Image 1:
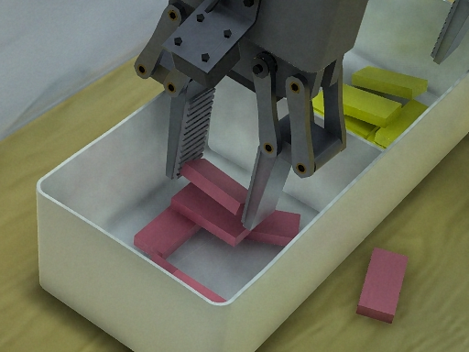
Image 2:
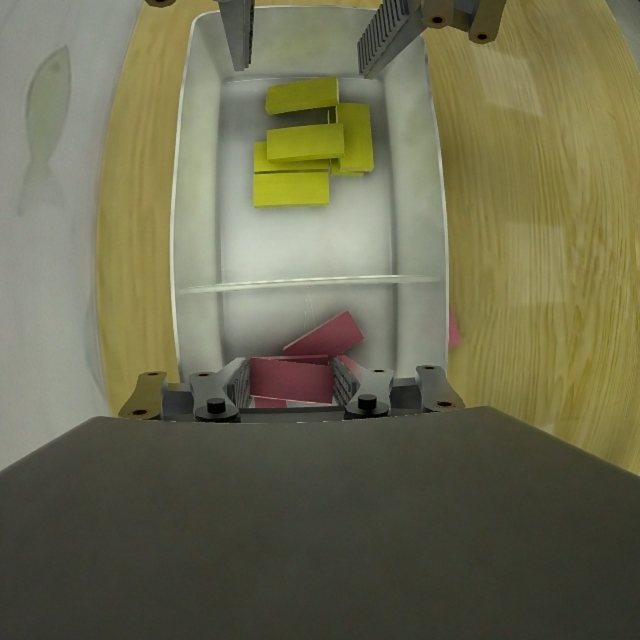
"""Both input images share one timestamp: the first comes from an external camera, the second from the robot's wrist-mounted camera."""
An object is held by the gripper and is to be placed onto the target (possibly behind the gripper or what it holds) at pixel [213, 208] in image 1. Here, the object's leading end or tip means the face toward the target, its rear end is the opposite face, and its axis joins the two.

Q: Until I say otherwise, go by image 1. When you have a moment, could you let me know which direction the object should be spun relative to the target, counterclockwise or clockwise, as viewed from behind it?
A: Counterclockwise
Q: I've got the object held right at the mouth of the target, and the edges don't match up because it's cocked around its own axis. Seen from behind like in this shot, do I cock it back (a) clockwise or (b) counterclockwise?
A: b
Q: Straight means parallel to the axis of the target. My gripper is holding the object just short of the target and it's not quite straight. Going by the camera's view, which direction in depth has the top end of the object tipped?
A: Away from the camera
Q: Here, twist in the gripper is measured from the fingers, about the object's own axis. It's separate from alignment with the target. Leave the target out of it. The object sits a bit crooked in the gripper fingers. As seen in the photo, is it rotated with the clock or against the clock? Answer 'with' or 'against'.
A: with
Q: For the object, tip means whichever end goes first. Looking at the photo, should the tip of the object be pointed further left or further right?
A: It should be pointed further right.
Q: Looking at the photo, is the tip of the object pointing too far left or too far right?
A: It's pointing too far left.
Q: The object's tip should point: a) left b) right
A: b
